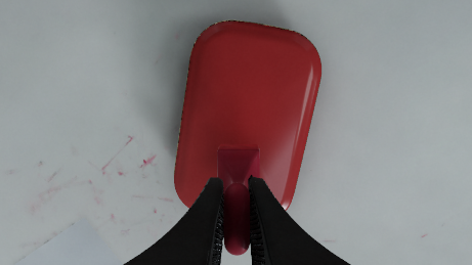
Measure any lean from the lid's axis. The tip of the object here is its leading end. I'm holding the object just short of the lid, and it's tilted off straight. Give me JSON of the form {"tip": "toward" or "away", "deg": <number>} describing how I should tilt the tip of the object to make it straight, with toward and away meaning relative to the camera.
{"tip": "toward", "deg": 5}
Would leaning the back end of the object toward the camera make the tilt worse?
Yes
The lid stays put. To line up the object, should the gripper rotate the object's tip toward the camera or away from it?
Rotate the tip 5° toward the camera.
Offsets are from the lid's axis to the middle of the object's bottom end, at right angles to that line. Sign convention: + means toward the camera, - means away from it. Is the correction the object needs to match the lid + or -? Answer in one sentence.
The correction is +.
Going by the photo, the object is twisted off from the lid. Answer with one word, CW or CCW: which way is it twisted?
CCW
